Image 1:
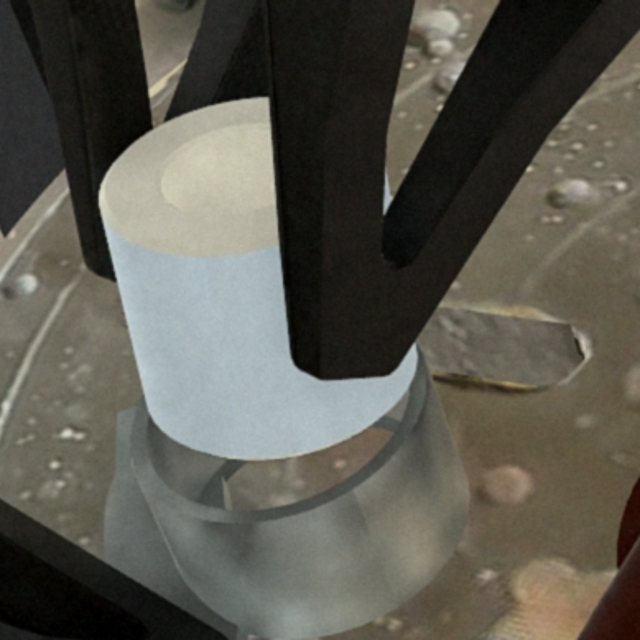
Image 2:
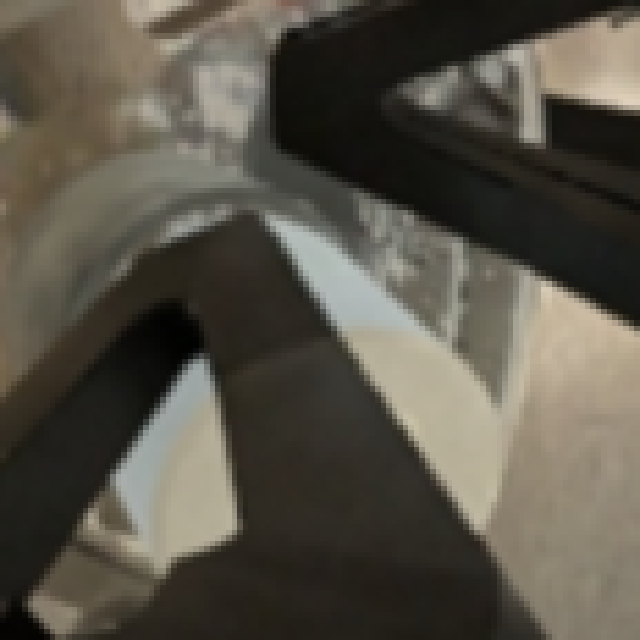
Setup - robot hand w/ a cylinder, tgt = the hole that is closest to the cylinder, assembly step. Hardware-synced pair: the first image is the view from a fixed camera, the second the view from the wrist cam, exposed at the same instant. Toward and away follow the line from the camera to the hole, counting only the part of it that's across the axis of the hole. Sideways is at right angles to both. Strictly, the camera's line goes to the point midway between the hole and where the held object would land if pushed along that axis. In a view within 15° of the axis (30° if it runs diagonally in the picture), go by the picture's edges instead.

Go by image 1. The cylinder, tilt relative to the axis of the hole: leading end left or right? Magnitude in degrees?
Left, 8°

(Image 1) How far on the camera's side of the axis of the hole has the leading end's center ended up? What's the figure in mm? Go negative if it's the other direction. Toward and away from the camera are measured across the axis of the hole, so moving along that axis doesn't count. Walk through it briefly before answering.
Image 1: leading end at (282, 383), hole at (276, 407)
Image 2: leading end at (226, 357), hole at (223, 354)
Let g be the gap along the axis, d the offset away from image 1's camera, and s the offset to the right in image 1
s ≈ 1.8 mm
In image 1 it looks 2.6 mm out along the axis: 0.74 g + 0.67 d = 2.6
In image 2 it looks 0.2 mm across the axis (down is positive): 0.74 d + 0.68 s = 0.2
Solving: g = 4.8 mm, d = -1.4 mm
So: 1.4

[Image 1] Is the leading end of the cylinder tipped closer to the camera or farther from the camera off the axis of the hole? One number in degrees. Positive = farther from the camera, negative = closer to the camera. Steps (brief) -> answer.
Leading end at (282, 383)
30 mm back along its center line: (241, 182)
If it were straight, that would be at (213, 208)
The difference has a component of 16.5 px farther from the camera
At about 5.14 px/mm, that's 16.5 / 5.14 = 3.2 mm
Its tail end leans asin(3.2 / 30) = 6° that way, so its leading end points closer to the camera
So: -6
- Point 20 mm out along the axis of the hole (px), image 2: (309, 410)
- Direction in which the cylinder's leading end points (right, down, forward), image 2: [-0.40, -0.22, 0.89]
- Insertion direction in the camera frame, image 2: [-0.53, -0.10, 0.85]
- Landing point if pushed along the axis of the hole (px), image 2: (208, 345)
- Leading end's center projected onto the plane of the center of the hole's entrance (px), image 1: (293, 409)
